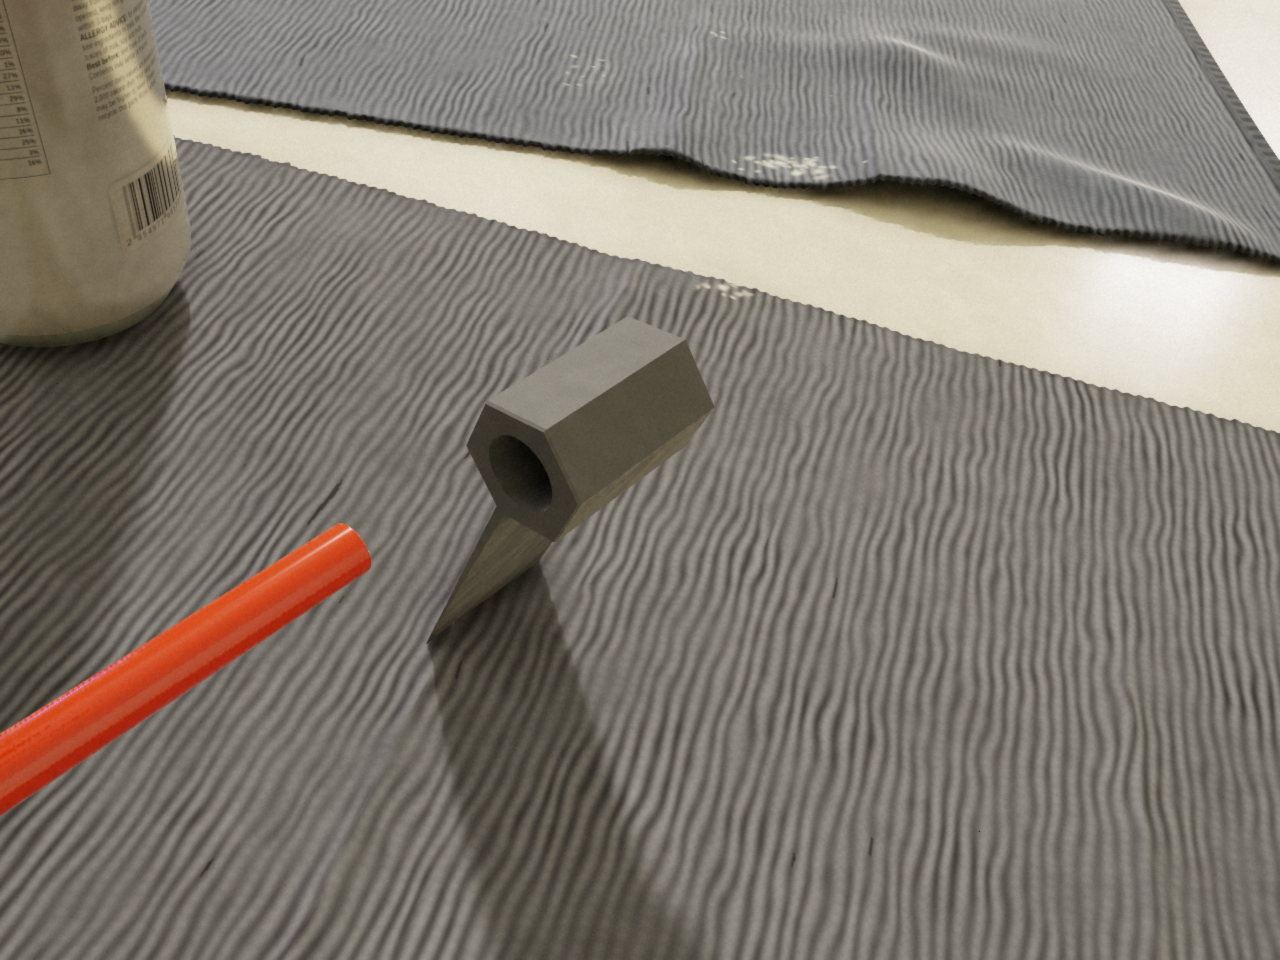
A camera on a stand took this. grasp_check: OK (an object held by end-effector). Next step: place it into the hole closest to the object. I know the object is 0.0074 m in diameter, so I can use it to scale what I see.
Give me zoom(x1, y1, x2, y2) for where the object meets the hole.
zoom(140, 330, 600, 790)
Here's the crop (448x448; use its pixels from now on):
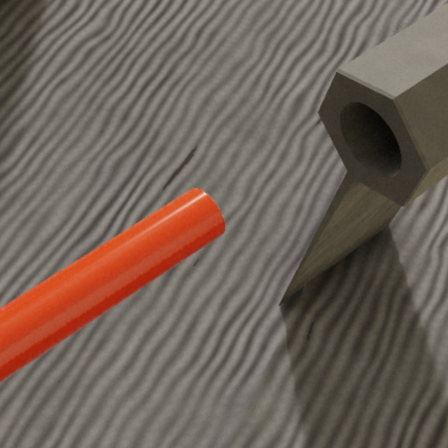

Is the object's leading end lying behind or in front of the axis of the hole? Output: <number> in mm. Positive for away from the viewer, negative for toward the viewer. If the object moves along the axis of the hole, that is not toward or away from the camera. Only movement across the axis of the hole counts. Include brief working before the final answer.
Leading end at (207, 211), hole at (370, 140)
Gap along the axis ≈ 26.9 mm
Pushed straight in, it lands at (350, 119)
Its miss has a component of 4.4 px away from the viewer
Scale that way ≈ 3.52 px/mm
Offset = 4.4 / 3.52 = 1.2 mm
=> 1.2

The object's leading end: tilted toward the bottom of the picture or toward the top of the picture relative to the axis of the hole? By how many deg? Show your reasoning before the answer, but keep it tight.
Leading end at (207, 211)
20 mm back along its center line: (80, 293)
If it were straight, that would be at (80, 293)
The difference has a component of 0.0 px toward the bottom of the picture
At about 8.07 px/mm, that's 0.0 / 8.07 = 0.0 mm
Its tail end leans asin(0.0 / 20) = 0° that way
=> 0°

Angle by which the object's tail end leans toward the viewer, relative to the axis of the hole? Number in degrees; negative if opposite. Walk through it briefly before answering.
Leading end at (207, 211)
20 mm back along its center line: (80, 293)
If it were straight, that would be at (80, 293)
The difference has a component of 0.8 px toward the viewer
At about 2.34 px/mm, that's 0.8 / 2.34 = 0.3 mm
Its tail end leans asin(0.3 / 20) = 1° that way, so its leading end points away from the viewer
=> 1

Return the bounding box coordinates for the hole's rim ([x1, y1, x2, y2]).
[339, 101, 401, 177]

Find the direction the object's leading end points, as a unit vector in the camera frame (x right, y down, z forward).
[0.64, -0.47, 0.61]
